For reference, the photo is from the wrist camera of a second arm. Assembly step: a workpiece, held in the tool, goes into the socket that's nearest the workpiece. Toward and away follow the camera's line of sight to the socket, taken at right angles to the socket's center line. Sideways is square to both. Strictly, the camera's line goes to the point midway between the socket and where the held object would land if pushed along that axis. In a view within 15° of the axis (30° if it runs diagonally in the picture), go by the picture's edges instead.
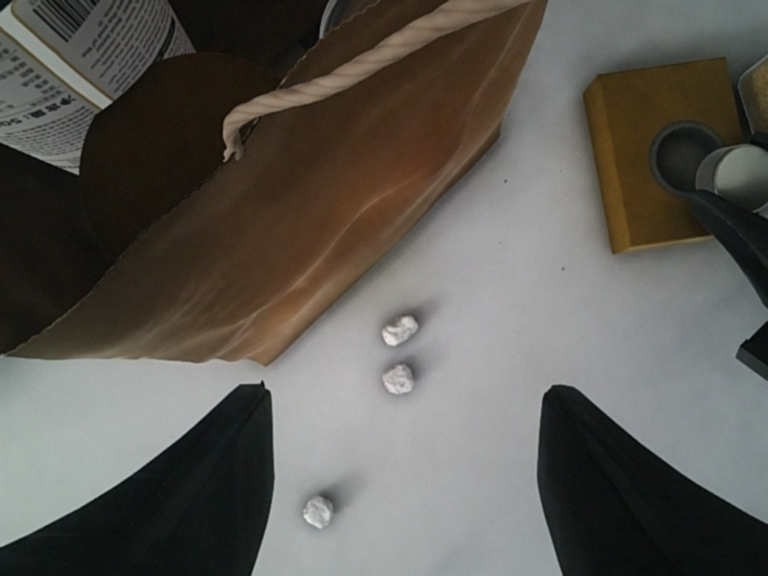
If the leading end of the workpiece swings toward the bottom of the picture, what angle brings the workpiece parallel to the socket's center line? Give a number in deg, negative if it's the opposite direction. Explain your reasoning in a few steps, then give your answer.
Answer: Leading end at (727, 182)
10 mm back along its center line: (738, 180)
If it were straight, that would be at (737, 177)
The difference has a component of 3.6 px toward the bottom of the picture
At about 1.79 px/mm, that's 3.6 / 1.79 = 2.0 mm
Its back end leans asin(2.0 / 10) = 12° that way, so its leading end points toward the top of the picture
So: 12
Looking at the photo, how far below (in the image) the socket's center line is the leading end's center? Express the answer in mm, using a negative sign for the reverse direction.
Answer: 22.1
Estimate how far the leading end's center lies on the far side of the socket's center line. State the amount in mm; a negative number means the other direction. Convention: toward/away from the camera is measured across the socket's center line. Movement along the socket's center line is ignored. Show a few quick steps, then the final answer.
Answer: Leading end at (727, 182), socket at (689, 159)
Gap along the axis ≈ 6.9 mm
Pushed straight in, it lands at (720, 185)
Its miss has a component of 13.4 px further from the camera
Scale that way ≈ 1.64 px/mm
Offset = 13.4 / 1.64 = 8.2 mm
So: 8.2
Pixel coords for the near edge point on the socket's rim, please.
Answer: (660, 175)
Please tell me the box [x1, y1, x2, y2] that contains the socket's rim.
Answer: [655, 127, 722, 192]
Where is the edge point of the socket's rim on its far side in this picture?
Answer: (718, 143)
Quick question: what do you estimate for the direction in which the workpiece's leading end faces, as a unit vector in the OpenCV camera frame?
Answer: [-0.11, -0.08, 0.99]
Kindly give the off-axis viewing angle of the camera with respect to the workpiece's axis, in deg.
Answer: 35°
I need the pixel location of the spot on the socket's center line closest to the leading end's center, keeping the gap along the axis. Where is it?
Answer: (695, 155)
